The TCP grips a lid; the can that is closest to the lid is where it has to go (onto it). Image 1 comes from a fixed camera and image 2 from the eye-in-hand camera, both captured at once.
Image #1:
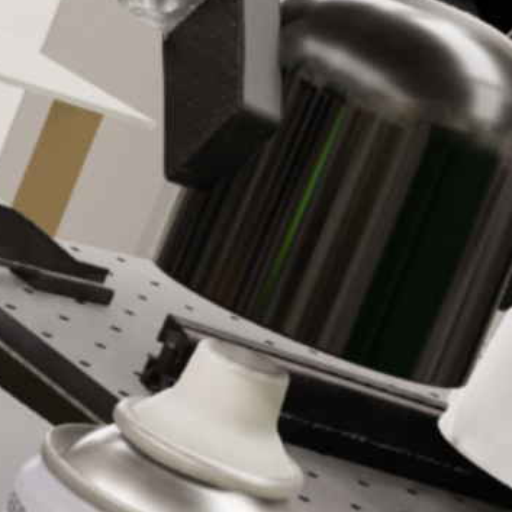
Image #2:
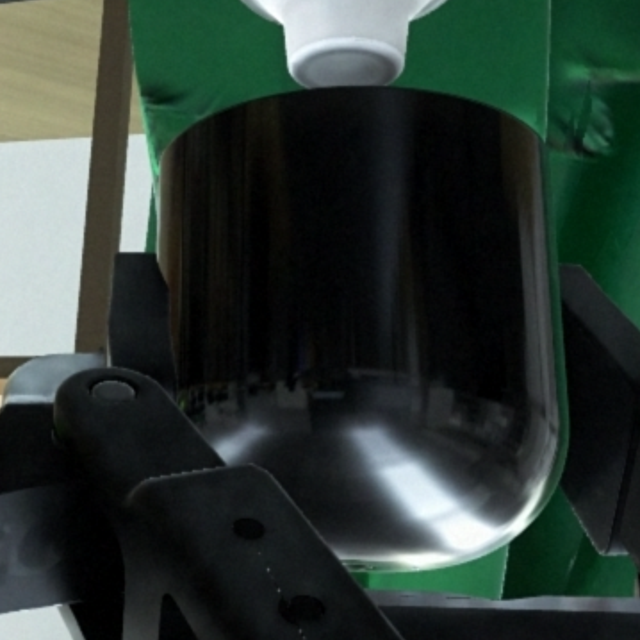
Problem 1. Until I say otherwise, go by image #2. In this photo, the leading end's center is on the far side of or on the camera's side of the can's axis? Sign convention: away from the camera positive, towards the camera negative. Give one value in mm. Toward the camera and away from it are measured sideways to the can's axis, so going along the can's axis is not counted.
10.3
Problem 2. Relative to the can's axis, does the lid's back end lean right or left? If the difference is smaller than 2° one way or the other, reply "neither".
neither
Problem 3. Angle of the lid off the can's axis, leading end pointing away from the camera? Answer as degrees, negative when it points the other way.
2
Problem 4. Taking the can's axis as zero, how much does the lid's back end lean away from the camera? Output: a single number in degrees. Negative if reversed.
-2
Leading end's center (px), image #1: [308, 319]
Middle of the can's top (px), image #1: [246, 356]
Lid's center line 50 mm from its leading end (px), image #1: [431, 21]
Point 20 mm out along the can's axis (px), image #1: [294, 242]
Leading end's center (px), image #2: [347, 174]
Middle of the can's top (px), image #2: [345, 72]
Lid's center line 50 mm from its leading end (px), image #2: [355, 540]
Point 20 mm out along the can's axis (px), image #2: [345, 209]
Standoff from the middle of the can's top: 10.9 mm
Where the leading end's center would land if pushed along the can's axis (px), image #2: [347, 104]
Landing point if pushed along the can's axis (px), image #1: [282, 382]
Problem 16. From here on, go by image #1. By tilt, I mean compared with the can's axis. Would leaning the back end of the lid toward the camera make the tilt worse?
No
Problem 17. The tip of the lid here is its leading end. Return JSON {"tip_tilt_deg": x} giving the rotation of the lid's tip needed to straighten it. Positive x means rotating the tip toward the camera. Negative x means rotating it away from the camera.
{"tip_tilt_deg": -2}
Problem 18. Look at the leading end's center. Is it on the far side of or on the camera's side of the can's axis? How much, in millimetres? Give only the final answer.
Camera's side, 7.7 mm
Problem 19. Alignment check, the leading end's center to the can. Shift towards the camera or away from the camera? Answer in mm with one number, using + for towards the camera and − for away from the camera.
-7.7
